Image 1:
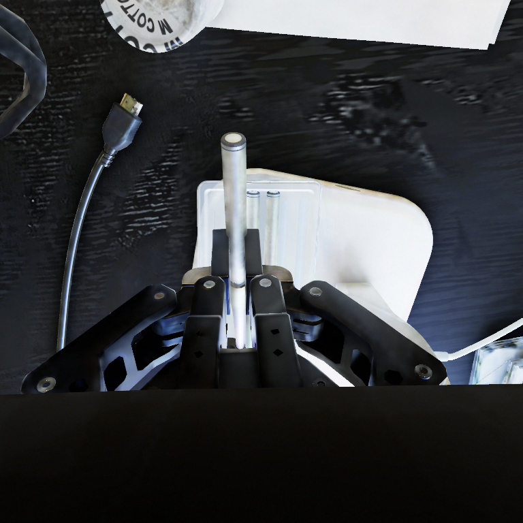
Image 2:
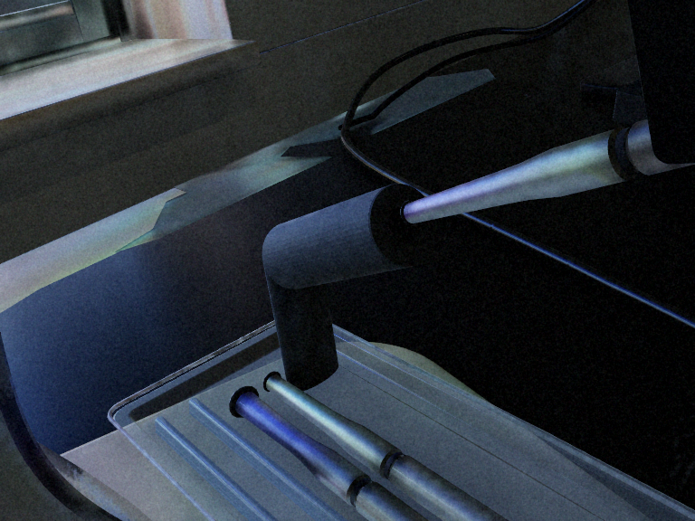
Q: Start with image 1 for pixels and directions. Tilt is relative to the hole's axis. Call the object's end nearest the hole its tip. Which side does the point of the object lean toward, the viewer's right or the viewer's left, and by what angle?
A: The viewer's right, 2°
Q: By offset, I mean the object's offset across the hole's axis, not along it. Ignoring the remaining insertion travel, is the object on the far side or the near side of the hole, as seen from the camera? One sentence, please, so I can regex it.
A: It is on the near side.
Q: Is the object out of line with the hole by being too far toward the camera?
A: Yes
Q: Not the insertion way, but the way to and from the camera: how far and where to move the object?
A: 3 mm farther from the camera
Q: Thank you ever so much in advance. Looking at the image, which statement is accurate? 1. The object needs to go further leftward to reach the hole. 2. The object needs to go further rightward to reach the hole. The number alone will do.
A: 1
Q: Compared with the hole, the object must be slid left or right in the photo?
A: Left
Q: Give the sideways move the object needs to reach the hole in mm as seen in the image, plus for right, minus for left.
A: -7 mm
